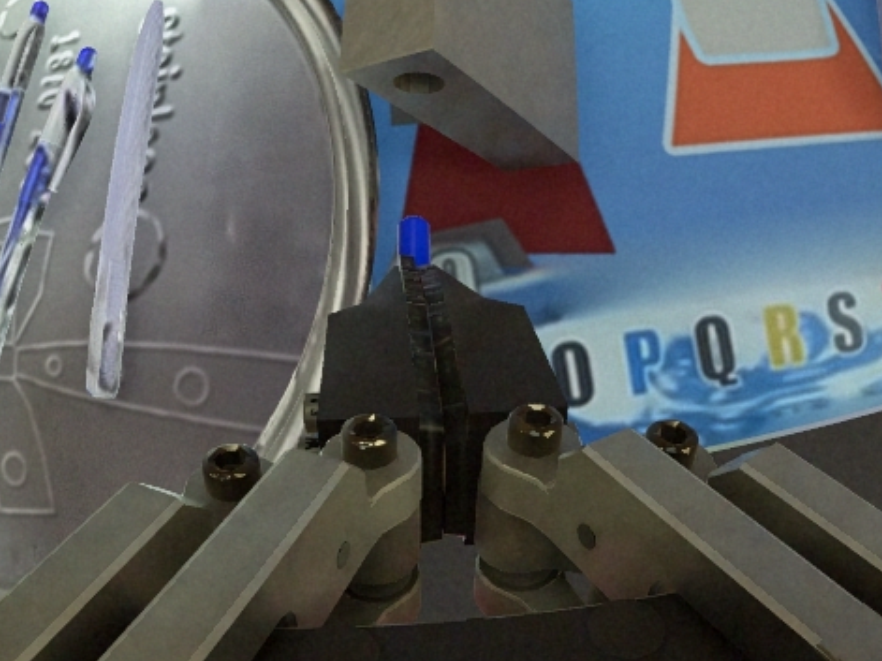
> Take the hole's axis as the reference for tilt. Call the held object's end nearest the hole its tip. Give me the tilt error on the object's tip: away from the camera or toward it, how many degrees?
Away from the camera, 10°
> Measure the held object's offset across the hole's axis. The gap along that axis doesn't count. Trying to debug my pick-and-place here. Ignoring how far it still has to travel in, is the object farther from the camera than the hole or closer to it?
Farther
